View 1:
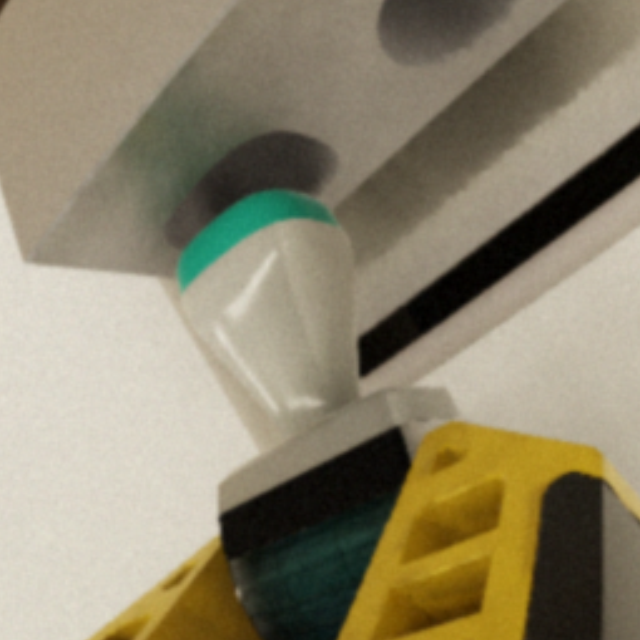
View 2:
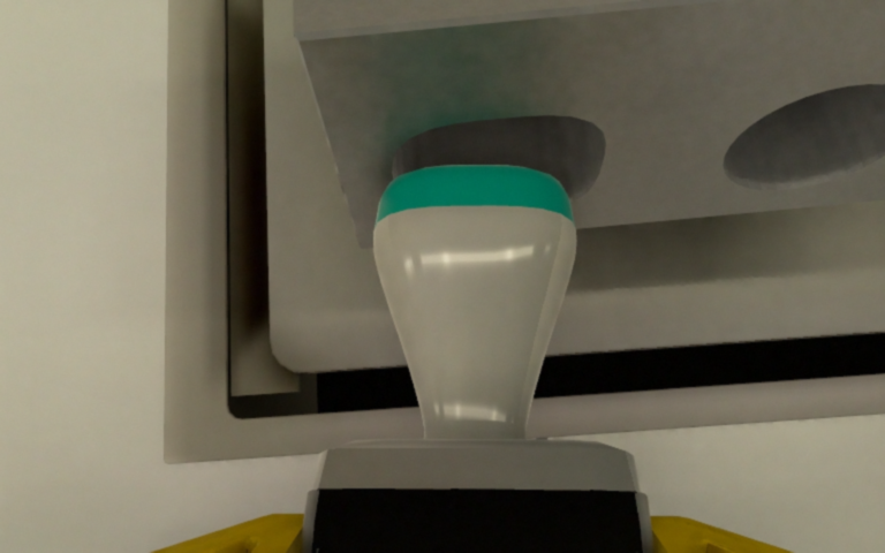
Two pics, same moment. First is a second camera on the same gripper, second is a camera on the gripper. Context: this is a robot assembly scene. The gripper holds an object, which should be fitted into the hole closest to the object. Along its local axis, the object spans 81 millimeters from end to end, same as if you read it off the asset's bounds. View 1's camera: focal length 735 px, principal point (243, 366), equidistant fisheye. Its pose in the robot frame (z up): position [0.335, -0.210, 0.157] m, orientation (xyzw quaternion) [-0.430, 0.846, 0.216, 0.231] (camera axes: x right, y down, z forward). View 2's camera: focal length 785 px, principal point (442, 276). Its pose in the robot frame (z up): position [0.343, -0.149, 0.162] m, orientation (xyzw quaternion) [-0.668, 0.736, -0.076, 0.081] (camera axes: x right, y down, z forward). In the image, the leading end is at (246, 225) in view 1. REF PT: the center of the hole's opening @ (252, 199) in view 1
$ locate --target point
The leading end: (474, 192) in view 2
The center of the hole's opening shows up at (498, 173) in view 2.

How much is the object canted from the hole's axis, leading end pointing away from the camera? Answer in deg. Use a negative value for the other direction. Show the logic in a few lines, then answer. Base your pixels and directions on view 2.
If it were straight, the object would be seen about 60° from end-on
It's seen about 59° from end-on
Its back end leans 60 - 59 = 1° closer to the camera, so its leading end points farther from the camera
Answer: 1
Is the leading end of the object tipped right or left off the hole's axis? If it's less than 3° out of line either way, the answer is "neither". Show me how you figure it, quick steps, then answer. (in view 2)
Leading end at (474, 192)
30 mm back along its center line: (474, 395)
If it were straight, that would be at (497, 395)
The difference has a component of 22.5 px left
At about 7.86 px/mm, that's 22.5 / 7.86 = 2.9 mm
Its back end leans asin(2.9 / 30) = 6° that way, so its leading end points right
Answer: right
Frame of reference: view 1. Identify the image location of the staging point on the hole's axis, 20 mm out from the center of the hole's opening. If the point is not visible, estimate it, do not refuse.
(304, 295)
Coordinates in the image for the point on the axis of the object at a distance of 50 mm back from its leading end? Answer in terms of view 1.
(356, 509)
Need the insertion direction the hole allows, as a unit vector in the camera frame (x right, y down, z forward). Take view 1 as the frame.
[-0.39, -0.85, 0.36]
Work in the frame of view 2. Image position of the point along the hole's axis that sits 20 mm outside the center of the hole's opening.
(515, 300)
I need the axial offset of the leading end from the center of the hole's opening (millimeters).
2.6 mm
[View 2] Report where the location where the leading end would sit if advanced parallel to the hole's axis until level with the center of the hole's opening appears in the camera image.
(472, 176)
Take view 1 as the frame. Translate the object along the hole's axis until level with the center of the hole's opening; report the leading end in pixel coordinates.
(240, 213)
